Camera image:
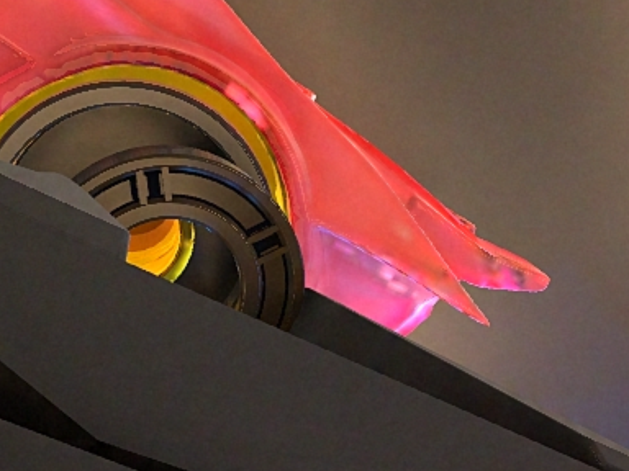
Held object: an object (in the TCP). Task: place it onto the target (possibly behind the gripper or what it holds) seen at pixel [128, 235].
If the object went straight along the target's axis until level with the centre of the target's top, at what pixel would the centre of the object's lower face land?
[160, 259]
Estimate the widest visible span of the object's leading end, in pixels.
266 px
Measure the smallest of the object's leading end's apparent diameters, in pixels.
251 px
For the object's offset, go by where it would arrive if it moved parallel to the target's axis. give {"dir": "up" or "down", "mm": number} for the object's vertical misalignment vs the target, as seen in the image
{"dir": "down", "mm": 3.8}
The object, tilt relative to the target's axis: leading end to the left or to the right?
Left
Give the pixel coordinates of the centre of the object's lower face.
[161, 275]
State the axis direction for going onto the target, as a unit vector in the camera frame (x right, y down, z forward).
[-0.10, -0.24, 0.97]
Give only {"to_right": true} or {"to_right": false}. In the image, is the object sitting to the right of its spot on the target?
{"to_right": true}
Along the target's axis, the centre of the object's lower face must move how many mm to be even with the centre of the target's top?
Can't tell exactly from nearly end-on: about 0 to 16 mm. A side view would settle it.
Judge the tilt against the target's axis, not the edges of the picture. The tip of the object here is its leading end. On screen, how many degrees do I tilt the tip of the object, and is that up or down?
4.2°, down
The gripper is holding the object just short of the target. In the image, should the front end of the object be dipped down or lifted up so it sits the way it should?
down
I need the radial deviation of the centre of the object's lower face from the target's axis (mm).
6.2 mm
